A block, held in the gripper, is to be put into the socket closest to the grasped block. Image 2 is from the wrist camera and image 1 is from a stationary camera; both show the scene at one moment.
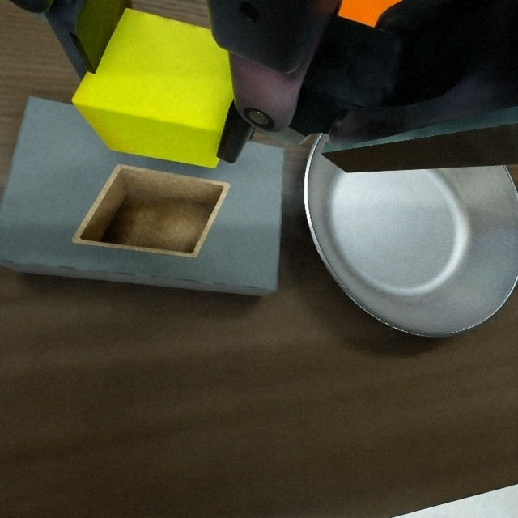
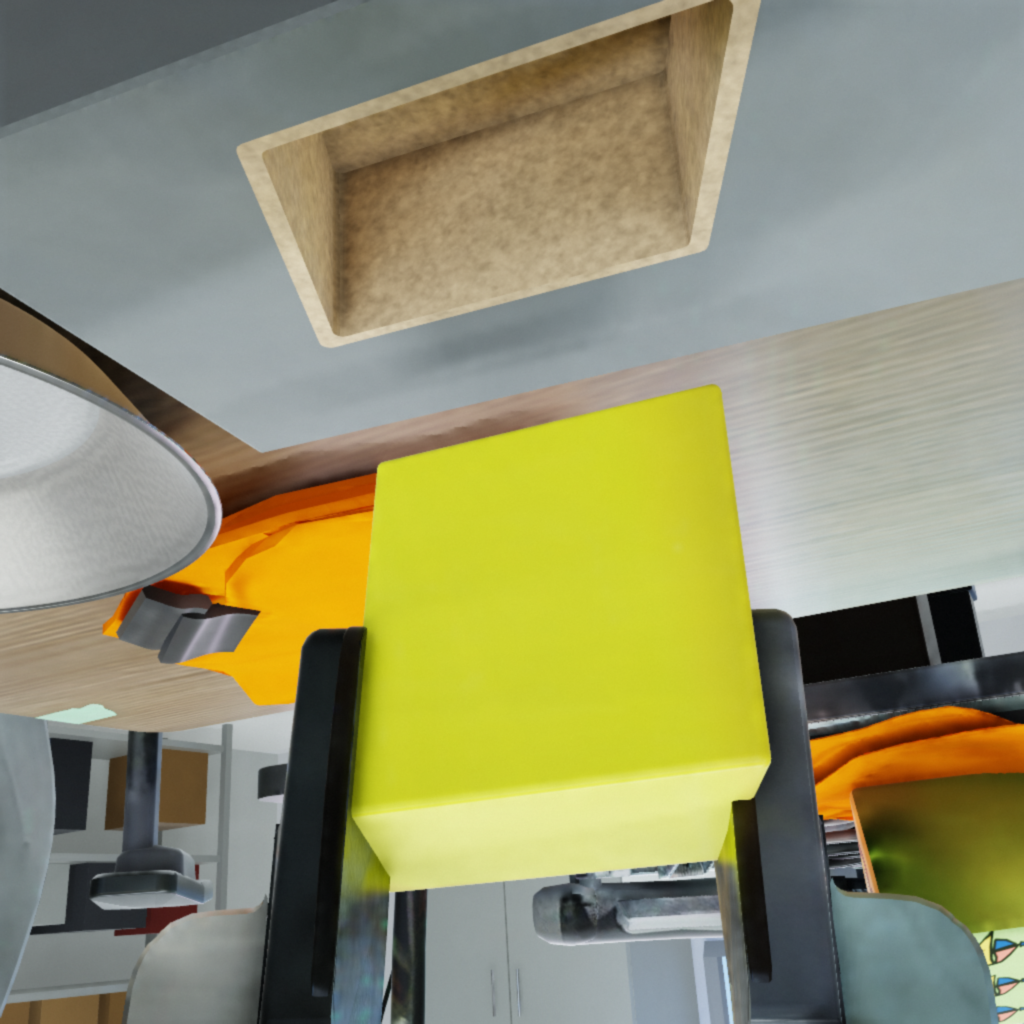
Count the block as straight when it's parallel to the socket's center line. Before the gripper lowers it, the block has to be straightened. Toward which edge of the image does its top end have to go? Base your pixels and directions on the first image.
Right
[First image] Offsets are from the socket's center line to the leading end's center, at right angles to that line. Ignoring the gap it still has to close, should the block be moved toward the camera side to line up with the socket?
Yes
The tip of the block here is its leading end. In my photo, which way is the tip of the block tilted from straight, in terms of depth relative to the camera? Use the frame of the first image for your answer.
Away from the camera
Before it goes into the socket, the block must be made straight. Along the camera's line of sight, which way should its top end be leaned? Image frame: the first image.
Away from the camera
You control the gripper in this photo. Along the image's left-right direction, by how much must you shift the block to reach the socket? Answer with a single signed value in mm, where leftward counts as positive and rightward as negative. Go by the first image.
+10.3 mm
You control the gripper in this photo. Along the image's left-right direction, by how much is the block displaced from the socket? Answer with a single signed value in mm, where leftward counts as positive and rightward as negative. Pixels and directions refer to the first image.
-10.3 mm
